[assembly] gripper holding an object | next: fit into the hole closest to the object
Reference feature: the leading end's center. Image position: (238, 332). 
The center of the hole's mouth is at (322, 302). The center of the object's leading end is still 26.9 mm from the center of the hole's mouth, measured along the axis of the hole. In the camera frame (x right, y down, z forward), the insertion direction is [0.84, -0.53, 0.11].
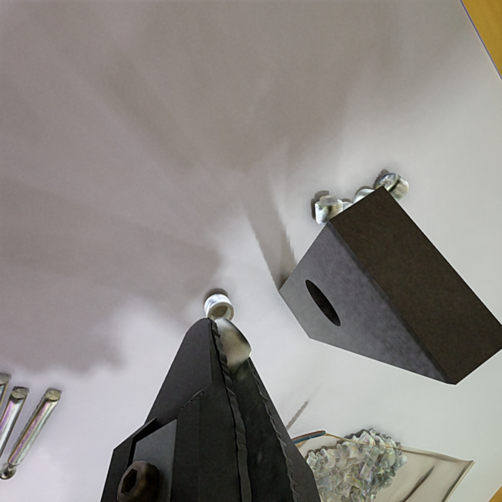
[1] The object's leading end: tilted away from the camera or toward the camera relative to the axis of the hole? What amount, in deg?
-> 13° away
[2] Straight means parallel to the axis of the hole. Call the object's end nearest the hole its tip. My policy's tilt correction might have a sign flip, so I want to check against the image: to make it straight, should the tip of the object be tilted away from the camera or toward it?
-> The tip should be tilted toward the camera.
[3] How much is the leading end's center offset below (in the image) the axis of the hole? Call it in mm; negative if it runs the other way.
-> -6.7
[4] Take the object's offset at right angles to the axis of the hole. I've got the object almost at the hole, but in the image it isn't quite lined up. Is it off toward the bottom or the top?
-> top
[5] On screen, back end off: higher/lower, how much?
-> Lower, 9°
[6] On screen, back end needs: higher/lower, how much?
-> Higher, 9°
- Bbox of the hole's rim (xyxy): [305, 279, 340, 326]
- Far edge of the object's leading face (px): (236, 335)
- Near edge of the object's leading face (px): (240, 328)
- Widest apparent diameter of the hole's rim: 57 px
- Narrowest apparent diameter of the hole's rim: 12 px
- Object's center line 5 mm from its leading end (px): (225, 344)
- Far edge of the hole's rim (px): (317, 305)
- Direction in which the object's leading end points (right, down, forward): [0.73, -0.58, 0.36]
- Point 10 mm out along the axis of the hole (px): (296, 320)
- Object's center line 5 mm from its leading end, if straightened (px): (224, 341)
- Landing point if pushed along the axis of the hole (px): (310, 284)
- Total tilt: 16°
